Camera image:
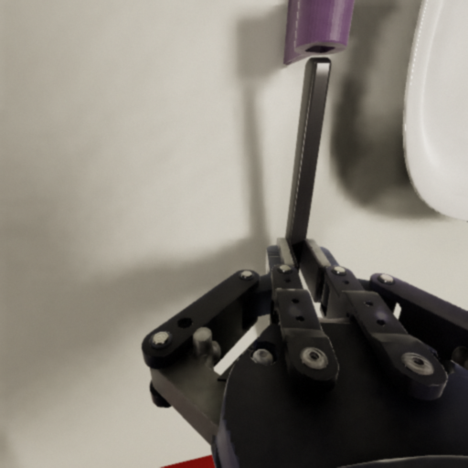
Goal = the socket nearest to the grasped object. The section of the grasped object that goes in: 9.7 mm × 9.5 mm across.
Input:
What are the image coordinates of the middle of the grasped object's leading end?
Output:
(319, 57)
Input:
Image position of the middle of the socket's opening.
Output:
(319, 49)
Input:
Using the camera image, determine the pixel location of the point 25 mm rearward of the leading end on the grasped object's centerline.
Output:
(310, 119)
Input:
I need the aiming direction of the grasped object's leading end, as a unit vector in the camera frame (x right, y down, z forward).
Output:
[-0.01, -0.85, -0.52]
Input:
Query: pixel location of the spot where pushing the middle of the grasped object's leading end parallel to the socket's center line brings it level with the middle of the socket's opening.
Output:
(320, 47)
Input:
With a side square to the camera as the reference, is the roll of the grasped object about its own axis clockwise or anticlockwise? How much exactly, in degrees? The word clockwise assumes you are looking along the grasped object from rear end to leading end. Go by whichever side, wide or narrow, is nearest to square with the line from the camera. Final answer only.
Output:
clockwise, 27 degrees
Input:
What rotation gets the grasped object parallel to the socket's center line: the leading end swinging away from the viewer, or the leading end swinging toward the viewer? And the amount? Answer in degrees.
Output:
away, 8 degrees
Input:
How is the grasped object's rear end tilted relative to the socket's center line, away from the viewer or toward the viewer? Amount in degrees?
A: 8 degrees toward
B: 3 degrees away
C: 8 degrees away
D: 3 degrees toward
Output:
C
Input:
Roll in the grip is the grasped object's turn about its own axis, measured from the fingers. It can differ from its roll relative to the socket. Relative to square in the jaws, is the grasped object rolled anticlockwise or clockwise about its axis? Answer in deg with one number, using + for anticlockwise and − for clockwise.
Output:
-15
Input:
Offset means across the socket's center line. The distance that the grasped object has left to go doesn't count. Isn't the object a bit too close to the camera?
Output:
Yes
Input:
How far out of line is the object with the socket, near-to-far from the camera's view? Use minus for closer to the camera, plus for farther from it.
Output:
-2.8 mm
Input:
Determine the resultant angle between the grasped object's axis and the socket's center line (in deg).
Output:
8 degrees
